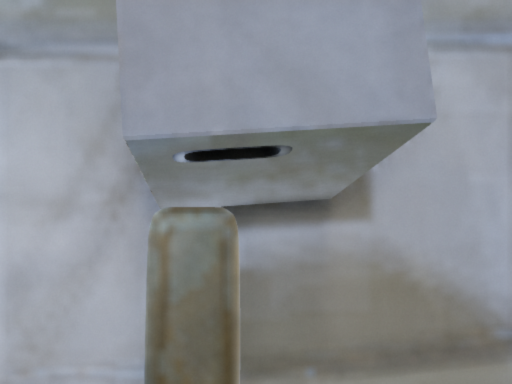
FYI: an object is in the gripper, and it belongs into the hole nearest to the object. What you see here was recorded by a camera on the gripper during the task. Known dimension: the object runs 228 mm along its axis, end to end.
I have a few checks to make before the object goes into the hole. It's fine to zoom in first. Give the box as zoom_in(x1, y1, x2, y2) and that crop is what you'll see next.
zoom_in(40, 50, 350, 360)
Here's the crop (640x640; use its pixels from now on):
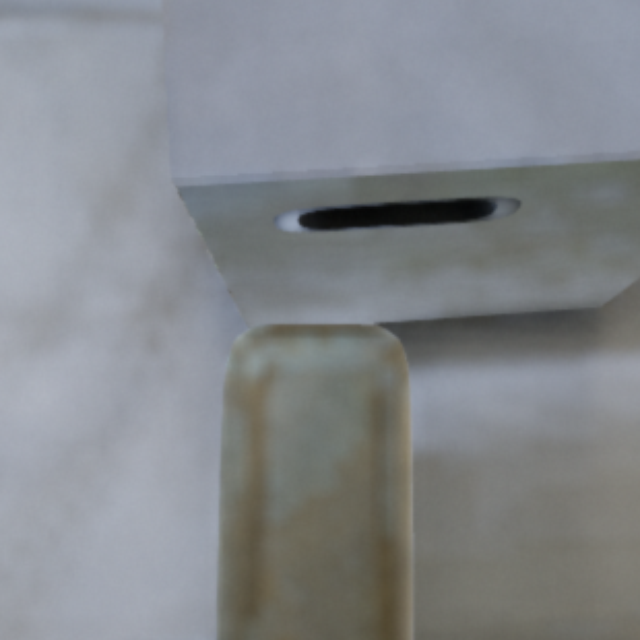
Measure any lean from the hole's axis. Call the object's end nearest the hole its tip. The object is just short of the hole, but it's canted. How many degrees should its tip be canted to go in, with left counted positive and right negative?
+4.6°
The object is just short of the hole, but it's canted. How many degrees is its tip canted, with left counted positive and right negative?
-4.6°
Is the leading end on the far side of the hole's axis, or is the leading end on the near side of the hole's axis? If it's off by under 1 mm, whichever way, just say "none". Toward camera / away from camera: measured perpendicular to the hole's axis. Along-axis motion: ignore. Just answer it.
Near side
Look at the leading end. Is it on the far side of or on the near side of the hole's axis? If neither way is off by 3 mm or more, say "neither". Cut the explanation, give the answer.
Near side
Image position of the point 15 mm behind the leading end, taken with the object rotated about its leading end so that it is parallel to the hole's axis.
(331, 518)
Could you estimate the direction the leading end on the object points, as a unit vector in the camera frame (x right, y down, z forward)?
[0.00, -0.98, 0.17]
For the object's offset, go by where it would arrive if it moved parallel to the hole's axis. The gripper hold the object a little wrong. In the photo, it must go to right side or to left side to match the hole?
Right side
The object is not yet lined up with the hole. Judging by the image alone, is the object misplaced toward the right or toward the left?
Toward the left
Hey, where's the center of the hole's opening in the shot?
(398, 215)
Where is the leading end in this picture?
(318, 325)
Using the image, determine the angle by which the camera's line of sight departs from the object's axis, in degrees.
81.5°
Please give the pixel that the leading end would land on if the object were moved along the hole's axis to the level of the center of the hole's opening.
(310, 200)
